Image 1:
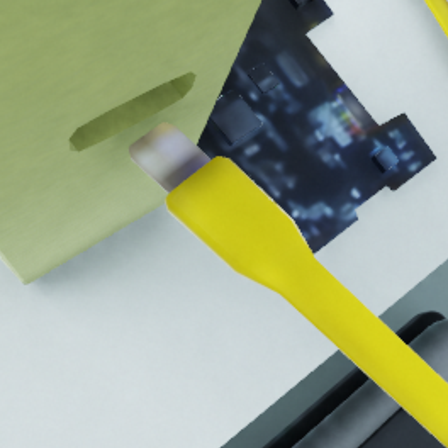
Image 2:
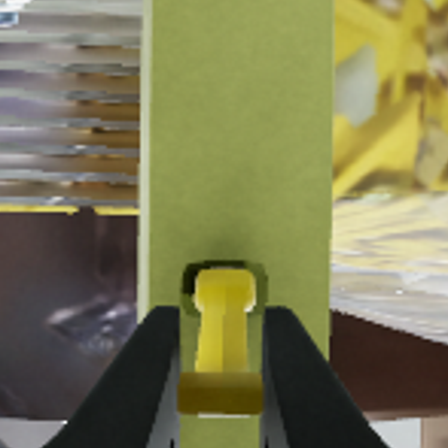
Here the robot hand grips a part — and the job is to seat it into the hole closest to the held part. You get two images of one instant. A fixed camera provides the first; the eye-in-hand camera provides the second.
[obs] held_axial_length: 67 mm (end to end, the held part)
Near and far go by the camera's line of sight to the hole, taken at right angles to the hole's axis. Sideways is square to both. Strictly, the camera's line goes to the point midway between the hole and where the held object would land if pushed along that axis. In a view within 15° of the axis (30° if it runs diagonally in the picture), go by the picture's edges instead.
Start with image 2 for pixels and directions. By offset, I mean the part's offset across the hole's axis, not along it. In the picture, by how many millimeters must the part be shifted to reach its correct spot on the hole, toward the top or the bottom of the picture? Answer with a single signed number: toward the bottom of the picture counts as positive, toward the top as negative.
+3.4 mm

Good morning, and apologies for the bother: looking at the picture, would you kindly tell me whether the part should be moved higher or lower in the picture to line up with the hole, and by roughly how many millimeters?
Lower, by 3.4 mm

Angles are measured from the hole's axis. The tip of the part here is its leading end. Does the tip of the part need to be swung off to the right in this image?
No.

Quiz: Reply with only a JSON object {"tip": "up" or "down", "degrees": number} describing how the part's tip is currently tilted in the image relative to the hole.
{"tip": "up", "degrees": 5}

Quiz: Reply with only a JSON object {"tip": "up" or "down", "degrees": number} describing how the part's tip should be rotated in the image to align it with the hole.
{"tip": "down", "degrees": 5}
